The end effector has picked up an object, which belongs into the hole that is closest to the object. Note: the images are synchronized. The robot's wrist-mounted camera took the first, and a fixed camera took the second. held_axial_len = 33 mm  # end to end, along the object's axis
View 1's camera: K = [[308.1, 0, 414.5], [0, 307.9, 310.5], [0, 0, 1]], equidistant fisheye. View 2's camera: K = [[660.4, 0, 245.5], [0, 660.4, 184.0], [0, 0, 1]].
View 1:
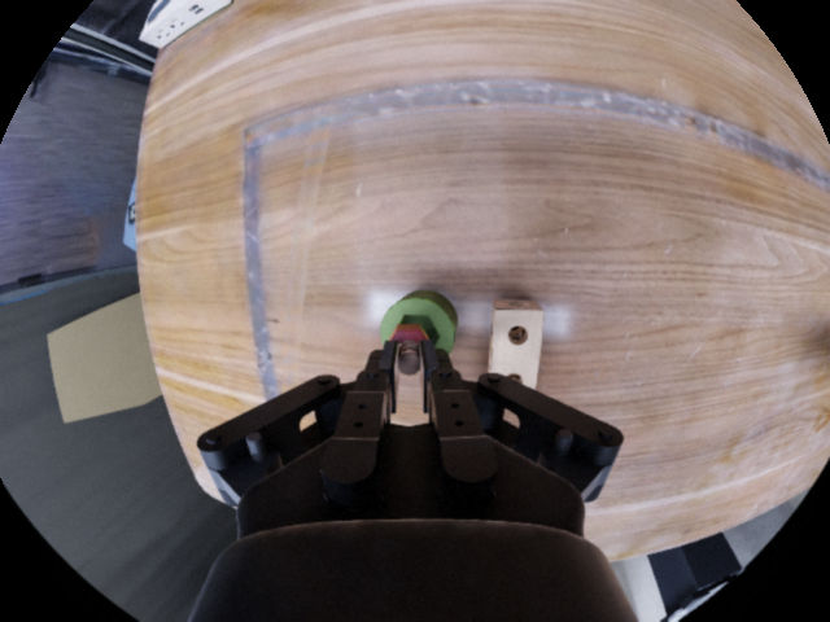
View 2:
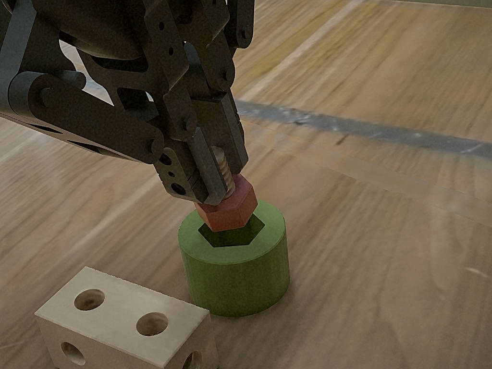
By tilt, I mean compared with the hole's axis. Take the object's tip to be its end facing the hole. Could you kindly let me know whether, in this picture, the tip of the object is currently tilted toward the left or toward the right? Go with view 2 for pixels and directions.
The tip is tilted toward the right.
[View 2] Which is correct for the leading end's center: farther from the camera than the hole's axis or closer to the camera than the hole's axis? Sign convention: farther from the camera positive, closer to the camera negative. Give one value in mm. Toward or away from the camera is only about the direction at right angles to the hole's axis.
4
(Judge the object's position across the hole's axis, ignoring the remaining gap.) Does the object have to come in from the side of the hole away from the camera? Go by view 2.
Yes
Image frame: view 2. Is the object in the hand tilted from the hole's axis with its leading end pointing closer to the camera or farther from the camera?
Farther
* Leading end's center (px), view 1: (409, 342)
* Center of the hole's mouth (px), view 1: (416, 335)
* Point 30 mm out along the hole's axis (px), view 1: (404, 352)
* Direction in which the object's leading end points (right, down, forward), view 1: [-0.02, -0.24, 0.97]
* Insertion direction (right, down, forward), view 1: [0.20, -0.22, 0.95]
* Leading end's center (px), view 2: (228, 210)
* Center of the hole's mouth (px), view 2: (231, 227)
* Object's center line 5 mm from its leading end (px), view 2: (225, 202)
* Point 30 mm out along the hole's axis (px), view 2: (222, 168)
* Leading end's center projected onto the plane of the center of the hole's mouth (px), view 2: (230, 222)
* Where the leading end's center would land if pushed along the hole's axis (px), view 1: (411, 339)
